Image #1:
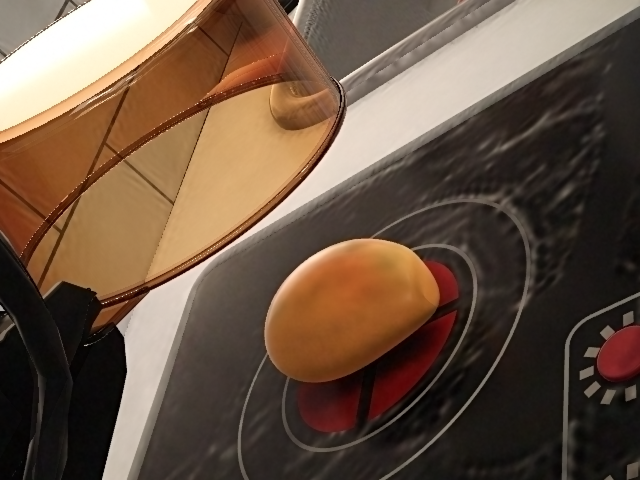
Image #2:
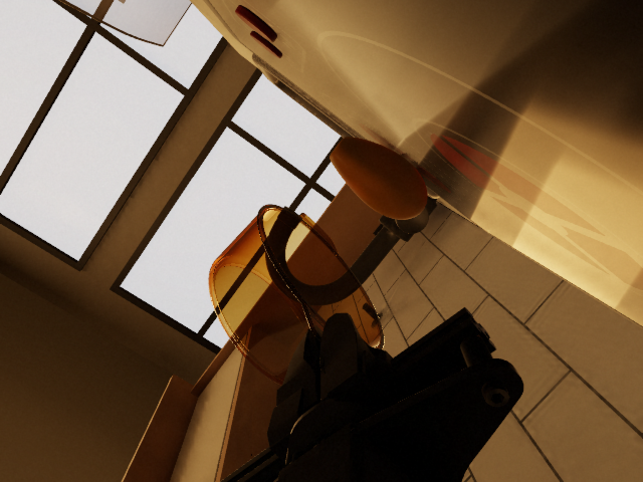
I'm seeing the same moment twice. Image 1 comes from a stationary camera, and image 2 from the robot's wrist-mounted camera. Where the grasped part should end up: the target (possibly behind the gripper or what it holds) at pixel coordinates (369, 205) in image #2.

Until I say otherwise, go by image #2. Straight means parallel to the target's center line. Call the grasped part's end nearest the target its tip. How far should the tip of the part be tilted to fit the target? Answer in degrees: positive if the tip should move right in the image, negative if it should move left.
-13°

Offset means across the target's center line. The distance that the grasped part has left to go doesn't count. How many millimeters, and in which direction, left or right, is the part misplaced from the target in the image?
3.3 mm, right

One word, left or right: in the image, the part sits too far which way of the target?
right

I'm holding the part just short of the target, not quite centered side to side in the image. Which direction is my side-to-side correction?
Leftward.

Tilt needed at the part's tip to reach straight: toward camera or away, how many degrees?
Away, 4°

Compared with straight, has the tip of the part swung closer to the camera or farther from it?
closer

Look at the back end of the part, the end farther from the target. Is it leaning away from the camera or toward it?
Away
